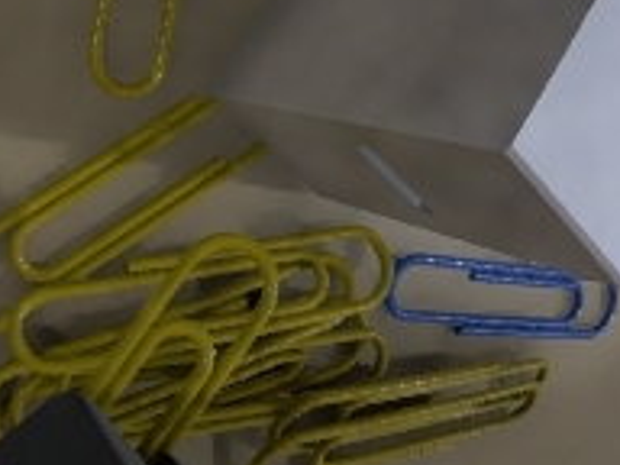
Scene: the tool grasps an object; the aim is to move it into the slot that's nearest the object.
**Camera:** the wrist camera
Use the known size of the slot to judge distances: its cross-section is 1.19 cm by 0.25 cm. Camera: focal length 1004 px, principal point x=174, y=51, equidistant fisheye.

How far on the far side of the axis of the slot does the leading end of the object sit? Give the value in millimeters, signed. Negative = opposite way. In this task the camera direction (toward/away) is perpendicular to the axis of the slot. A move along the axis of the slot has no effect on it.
-0.7
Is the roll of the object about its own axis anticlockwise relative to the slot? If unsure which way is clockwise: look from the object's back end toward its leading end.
yes
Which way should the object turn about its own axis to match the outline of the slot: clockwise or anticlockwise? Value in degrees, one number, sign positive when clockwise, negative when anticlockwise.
8
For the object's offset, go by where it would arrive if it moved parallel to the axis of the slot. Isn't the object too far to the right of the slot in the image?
No
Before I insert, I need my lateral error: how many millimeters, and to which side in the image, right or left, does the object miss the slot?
7.5 mm, left
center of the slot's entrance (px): x=396, y=181
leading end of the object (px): x=258, y=242
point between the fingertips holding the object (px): x=72, y=459
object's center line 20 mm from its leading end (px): x=132, y=416
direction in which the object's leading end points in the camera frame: [0.59, -0.77, 0.25]
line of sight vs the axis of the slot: 75°
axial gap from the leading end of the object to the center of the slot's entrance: 12.5 mm
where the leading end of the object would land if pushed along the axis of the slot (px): x=333, y=136
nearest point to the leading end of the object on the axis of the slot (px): x=323, y=289
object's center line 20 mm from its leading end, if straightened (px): x=131, y=415
